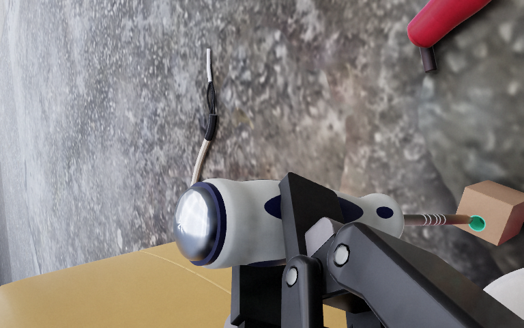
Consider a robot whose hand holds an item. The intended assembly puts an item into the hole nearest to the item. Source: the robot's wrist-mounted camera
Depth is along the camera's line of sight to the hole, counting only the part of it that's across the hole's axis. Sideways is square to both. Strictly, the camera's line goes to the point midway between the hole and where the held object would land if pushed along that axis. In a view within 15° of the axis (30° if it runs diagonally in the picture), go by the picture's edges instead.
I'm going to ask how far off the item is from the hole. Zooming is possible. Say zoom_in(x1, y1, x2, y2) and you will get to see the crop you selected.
zoom_in(424, 170, 524, 270)
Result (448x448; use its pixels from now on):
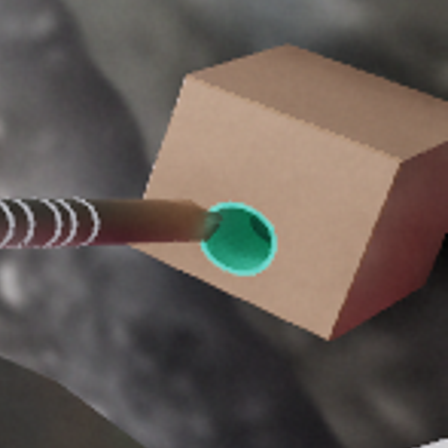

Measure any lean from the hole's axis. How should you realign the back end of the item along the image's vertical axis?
Tilt it down

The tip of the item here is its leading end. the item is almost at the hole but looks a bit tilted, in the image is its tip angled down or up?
its tip is angled down.

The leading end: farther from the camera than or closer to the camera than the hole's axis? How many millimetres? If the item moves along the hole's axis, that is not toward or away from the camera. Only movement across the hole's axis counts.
Closer, 4 mm

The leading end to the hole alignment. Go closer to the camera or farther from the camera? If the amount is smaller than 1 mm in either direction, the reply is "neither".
Farther

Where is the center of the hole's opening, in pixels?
(237, 238)

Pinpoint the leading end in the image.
(218, 220)

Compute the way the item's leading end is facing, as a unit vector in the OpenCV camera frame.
[0.78, 0.08, 0.62]

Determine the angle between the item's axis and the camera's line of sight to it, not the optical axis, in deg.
22 deg

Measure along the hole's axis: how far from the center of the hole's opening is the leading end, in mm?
9 mm

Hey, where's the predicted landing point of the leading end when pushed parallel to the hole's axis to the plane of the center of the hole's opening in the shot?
(244, 208)
